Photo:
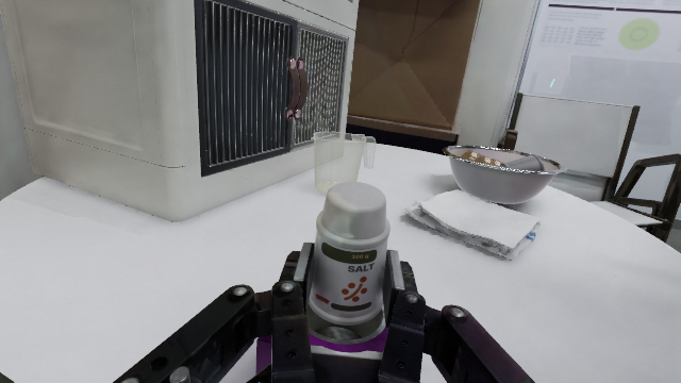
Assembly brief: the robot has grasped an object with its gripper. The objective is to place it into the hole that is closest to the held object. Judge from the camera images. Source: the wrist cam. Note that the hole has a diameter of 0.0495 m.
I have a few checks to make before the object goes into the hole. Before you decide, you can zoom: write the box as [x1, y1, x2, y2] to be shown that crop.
[210, 130, 450, 370]
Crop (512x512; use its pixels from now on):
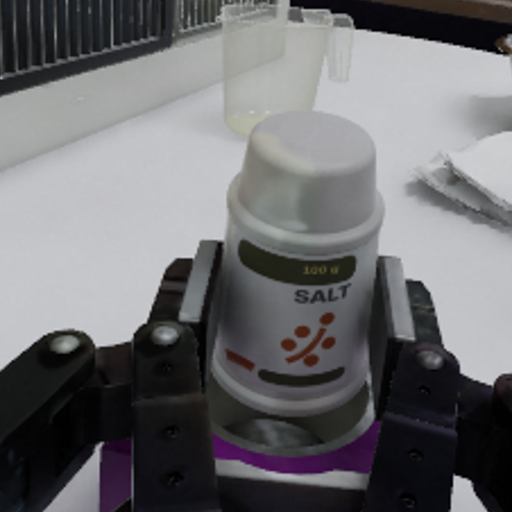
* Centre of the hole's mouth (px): [280, 380]
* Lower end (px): [288, 352]
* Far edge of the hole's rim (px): [287, 328]
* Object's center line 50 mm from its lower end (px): [306, 198]
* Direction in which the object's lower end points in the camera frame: [-0.08, 0.89, 0.45]
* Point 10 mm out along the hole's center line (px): [284, 350]
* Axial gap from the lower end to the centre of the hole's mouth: 9 mm
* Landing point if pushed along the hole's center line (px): [284, 381]
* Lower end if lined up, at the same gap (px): [283, 352]
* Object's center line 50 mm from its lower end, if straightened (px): [309, 185]
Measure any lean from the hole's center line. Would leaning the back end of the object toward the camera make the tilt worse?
Yes
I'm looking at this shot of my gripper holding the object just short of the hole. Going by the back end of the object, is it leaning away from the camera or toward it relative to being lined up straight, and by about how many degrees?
Toward the camera, 8°
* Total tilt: 8°
